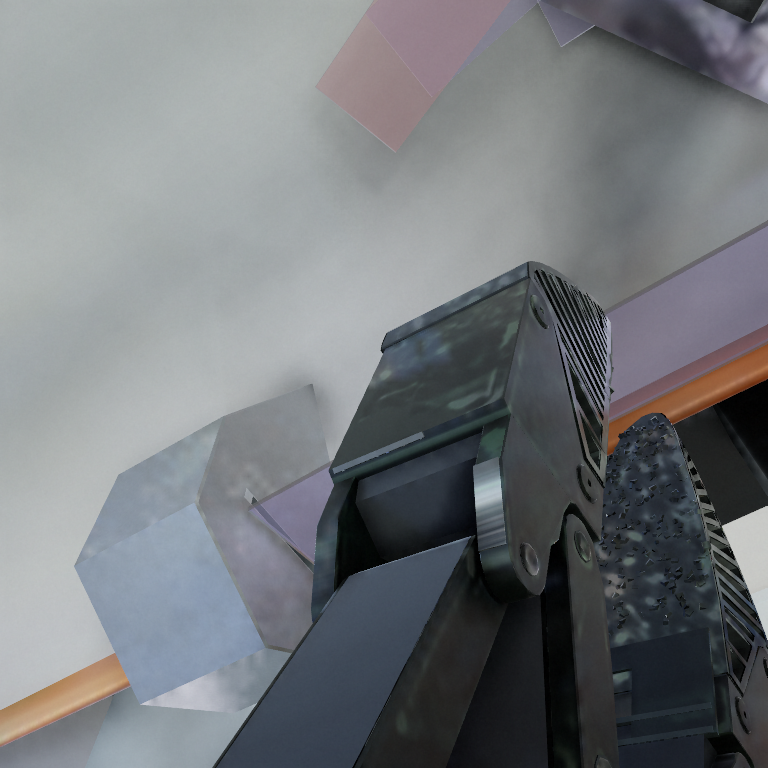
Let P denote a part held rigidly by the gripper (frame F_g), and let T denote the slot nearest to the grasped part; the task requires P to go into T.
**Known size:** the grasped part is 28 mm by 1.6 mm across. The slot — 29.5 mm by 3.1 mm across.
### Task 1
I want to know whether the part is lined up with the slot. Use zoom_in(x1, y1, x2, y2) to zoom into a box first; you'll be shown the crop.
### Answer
zoom_in(220, 460, 380, 620)
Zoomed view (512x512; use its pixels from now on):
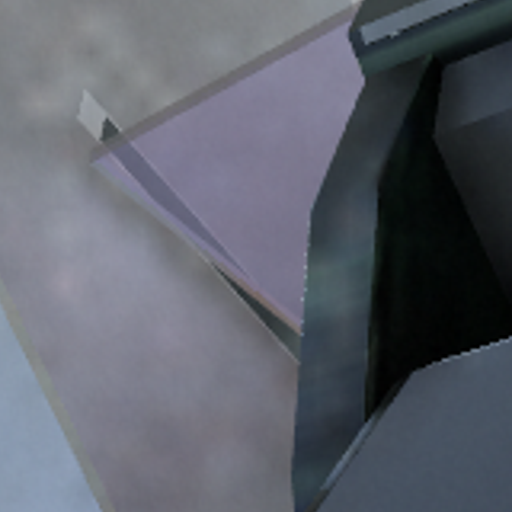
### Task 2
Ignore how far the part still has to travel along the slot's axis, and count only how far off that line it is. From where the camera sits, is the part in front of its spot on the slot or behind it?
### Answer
in front
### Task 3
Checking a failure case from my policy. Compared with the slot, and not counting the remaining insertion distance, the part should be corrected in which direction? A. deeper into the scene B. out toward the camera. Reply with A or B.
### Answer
A
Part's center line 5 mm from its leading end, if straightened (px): (258, 225)
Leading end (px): (207, 251)
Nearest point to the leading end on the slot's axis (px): (229, 241)
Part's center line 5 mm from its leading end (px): (256, 225)
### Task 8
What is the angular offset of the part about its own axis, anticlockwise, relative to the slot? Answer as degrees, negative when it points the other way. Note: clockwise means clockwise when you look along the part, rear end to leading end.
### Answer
+9
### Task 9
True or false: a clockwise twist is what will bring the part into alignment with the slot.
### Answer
True
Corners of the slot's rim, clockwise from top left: (105, 115), (316, 352), (313, 378), (99, 140)
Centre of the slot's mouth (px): (212, 250)
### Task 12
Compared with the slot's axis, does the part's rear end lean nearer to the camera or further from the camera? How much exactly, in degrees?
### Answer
3° nearer
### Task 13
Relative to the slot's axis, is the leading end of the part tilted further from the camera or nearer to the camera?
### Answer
Further
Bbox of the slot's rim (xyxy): [99, 115, 316, 378]
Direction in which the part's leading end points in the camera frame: [-0.82, 0.47, 0.32]
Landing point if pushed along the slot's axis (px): (189, 260)
